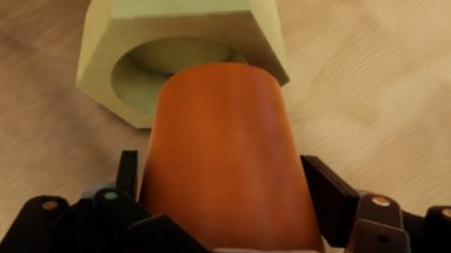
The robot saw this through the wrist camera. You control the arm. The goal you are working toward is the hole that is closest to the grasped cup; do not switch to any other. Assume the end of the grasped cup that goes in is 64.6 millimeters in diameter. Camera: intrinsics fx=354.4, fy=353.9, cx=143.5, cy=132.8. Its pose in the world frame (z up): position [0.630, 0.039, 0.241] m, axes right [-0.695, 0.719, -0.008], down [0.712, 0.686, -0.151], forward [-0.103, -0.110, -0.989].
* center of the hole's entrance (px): (179, 84)
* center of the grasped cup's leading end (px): (217, 91)
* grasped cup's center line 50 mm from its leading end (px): (220, 193)
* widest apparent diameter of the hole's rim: 141 px
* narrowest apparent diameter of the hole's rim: 82 px
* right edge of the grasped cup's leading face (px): (276, 89)
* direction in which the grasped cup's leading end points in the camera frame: [0.05, -0.93, 0.37]
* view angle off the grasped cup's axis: 61°
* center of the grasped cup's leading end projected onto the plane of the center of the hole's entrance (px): (216, 81)

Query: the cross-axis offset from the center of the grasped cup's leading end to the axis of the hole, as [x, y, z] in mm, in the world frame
[12.8, -12.5, -3.3]

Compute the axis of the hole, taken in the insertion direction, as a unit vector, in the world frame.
[-0.70, -0.63, -0.32]

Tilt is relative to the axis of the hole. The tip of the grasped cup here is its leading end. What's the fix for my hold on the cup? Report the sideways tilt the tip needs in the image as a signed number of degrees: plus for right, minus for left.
-2°

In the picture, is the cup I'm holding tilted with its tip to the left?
No

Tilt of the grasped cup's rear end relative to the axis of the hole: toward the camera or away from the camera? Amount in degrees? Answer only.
away, 5°

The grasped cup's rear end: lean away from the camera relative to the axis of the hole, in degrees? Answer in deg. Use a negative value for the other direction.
5

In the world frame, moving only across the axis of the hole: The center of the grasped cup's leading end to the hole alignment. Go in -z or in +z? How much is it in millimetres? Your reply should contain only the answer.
-z, 3.3 mm
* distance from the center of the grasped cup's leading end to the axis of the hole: 18.2 mm
